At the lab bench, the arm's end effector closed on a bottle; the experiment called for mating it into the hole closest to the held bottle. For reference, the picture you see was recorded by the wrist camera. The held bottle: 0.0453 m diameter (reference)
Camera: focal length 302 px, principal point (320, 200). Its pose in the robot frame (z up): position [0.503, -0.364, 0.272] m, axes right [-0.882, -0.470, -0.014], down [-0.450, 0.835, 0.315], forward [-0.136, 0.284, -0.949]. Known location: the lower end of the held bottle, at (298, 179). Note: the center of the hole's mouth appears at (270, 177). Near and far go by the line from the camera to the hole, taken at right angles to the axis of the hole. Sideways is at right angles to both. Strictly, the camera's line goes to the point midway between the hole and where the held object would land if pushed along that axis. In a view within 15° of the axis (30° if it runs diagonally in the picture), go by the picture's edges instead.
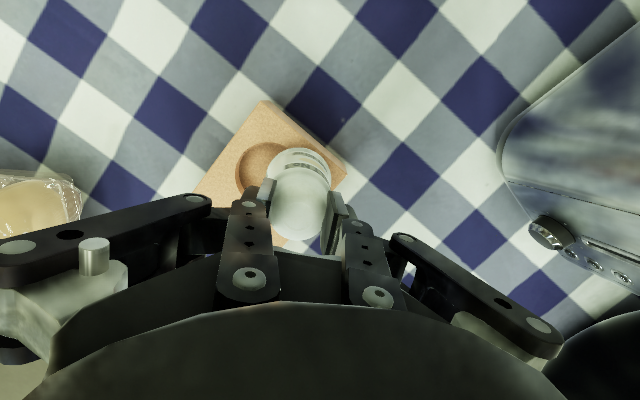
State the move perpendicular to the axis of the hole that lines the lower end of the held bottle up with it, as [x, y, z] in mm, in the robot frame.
[18.3, 9.0, 0.0]
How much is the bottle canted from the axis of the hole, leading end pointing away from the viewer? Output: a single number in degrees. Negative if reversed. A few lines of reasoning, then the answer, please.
Leading end at (298, 179)
50 mm back along its center line: (298, 202)
If it were straight, that would be at (291, 202)
The difference has a component of 3.6 px toward the viewer
At about 1.75 px/mm, that's 3.6 / 1.75 = 2.1 mm
Its rear end leans asin(2.1 / 50) = 2° that way, so its leading end points away from the viewer
Answer: 2
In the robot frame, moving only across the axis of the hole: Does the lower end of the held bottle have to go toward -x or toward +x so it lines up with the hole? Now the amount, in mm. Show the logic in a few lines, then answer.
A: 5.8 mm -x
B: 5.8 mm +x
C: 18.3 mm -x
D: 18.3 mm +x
Move to the right ≈ -18.3 mm, along [-1.00, 0.00, 0.00]
Move away from the viewer ≈ 8.9 mm, along [0.00, 1.00, 0.00]
x: -18.3 × -1.0 + 8.9 × 0.0 = 18.3 mm
Answer: D
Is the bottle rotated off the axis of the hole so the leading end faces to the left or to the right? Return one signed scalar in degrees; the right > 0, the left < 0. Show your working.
Leading end at (298, 179)
50 mm back along its center line: (298, 202)
If it were straight, that would be at (291, 202)
The difference has a component of 6.0 px to the right
At about 1.85 px/mm, that's 6.0 / 1.85 = 3.2 mm
Its rear end leans asin(3.2 / 50) = 4° that way, so its leading end points to the left
Answer: -4
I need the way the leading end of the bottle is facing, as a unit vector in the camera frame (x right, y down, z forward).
[-0.06, -0.31, 0.95]
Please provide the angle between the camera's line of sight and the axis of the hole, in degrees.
17°
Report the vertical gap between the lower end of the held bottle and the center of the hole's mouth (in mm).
2.6 mm
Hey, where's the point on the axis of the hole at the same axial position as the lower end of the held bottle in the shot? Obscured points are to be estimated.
(269, 178)
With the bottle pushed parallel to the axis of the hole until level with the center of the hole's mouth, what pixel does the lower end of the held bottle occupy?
(298, 178)
